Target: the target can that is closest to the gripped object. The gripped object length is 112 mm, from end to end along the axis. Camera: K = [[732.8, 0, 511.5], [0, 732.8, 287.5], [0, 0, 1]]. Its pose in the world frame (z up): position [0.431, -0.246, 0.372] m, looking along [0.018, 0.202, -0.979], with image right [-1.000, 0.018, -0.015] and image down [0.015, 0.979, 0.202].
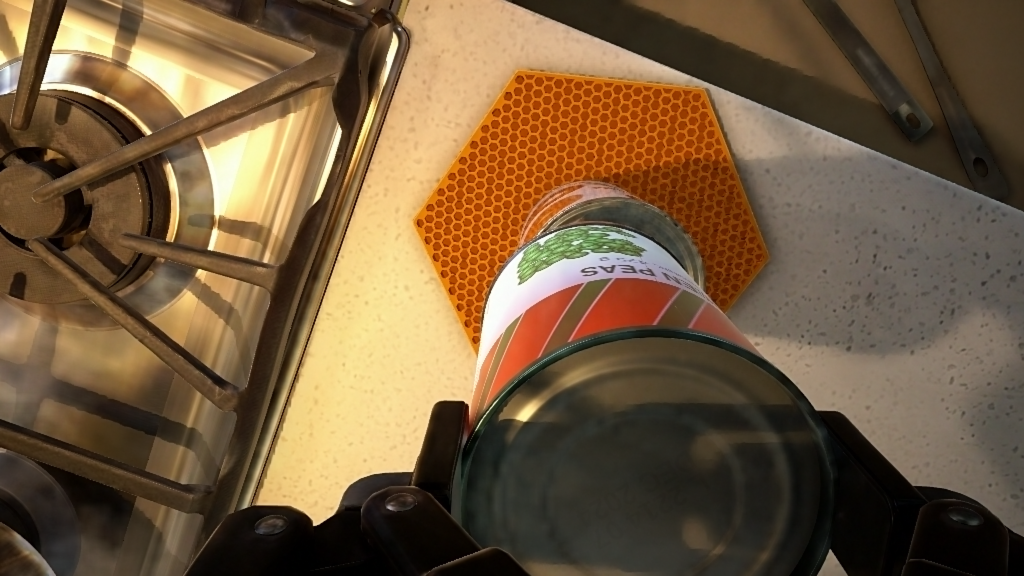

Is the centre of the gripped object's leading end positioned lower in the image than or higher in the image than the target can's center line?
lower

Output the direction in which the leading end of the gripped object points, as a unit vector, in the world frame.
[0.01, -0.06, -1.00]

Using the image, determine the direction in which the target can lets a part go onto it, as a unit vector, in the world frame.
[0.00, 0.00, -1.00]

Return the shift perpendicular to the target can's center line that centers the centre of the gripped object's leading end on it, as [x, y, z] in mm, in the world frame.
[-11.3, -5.1, 0.0]

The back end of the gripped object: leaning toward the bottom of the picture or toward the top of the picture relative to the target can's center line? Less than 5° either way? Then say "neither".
neither

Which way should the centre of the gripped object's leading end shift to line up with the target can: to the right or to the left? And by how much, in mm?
right, 11.3 mm

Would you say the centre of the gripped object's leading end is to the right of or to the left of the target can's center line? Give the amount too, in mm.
left, 11.3 mm

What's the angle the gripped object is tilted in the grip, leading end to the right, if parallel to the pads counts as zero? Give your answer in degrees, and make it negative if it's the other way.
0

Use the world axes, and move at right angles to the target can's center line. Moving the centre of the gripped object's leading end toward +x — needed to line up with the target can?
no

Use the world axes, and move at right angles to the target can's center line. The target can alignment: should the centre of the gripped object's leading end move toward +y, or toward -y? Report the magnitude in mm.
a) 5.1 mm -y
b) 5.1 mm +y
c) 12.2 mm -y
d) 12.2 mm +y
a

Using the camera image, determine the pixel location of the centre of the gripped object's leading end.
(590, 329)

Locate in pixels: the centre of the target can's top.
(611, 291)

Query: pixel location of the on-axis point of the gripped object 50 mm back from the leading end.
(607, 387)

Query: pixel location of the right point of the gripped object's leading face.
(700, 329)

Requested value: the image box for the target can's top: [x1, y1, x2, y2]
[516, 196, 705, 382]

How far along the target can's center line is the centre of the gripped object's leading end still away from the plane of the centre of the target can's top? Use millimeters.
Hard to tell from nearly end-on: roughly 19 to 49 mm. A look from the side would settle it.

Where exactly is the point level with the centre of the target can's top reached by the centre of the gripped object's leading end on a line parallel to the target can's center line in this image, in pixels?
(582, 305)
